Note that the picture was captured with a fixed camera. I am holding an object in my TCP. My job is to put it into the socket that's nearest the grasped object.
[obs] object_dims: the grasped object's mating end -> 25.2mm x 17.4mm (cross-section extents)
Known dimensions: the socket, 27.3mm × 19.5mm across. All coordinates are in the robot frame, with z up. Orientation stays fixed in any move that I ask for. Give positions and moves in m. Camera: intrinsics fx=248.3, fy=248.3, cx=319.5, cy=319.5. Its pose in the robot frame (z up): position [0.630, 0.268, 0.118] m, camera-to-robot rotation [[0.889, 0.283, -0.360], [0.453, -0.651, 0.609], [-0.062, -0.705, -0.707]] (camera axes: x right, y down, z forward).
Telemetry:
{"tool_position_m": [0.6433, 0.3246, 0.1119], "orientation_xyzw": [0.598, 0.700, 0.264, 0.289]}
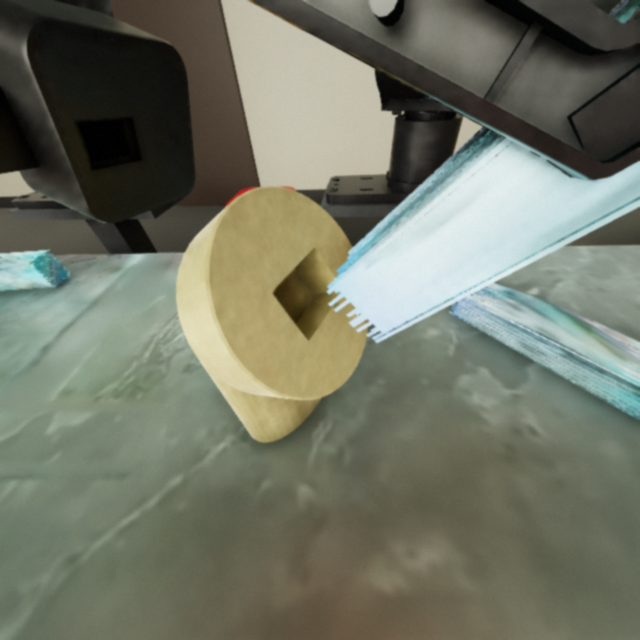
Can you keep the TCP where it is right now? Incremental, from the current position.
[0.0000, 0.0000, 0.0000]

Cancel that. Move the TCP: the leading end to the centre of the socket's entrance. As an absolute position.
[0.6255, 0.3300, 0.1029]
